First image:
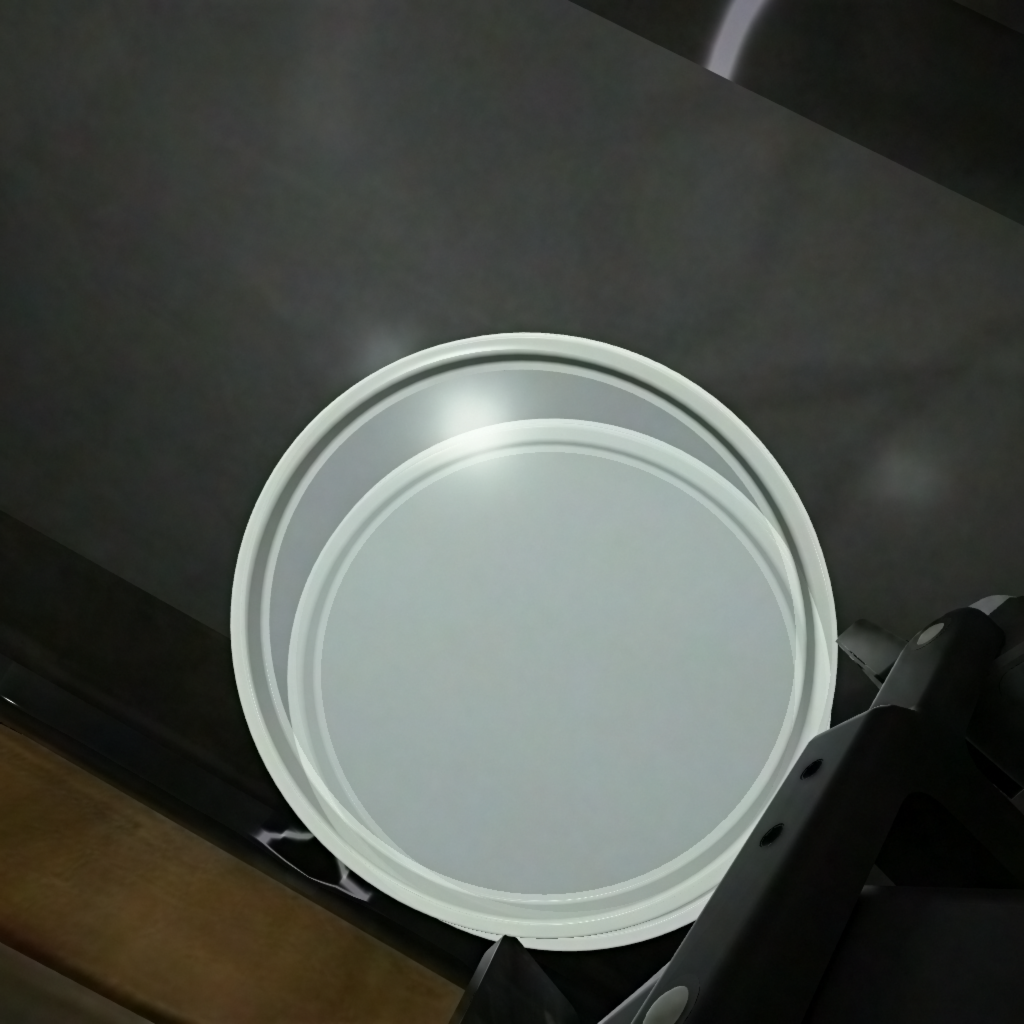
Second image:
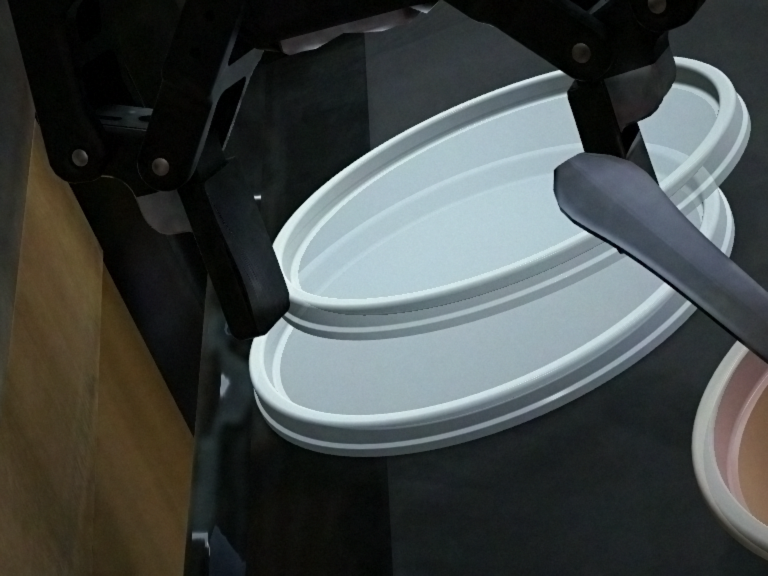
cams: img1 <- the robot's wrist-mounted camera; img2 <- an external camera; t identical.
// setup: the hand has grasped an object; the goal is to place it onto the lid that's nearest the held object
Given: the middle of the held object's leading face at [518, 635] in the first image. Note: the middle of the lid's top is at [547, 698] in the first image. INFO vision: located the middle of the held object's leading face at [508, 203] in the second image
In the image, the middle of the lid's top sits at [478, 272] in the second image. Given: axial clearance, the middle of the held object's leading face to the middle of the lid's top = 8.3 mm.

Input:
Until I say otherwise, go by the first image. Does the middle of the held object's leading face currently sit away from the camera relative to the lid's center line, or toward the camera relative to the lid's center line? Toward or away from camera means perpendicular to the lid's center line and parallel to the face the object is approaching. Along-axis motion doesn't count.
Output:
toward
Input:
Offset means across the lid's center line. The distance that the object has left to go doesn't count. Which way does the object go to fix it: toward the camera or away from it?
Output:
Away from the camera, 14.4 mm.
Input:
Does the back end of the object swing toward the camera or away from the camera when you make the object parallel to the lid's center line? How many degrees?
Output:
away, 0.8 degrees
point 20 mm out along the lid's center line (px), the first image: [541, 736]
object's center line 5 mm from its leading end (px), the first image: [514, 641]
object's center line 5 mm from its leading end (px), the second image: [500, 185]
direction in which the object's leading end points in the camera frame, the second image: [0.38, 0.85, 0.37]
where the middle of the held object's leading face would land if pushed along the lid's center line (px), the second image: [520, 232]
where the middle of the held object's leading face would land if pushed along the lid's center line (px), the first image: [522, 624]
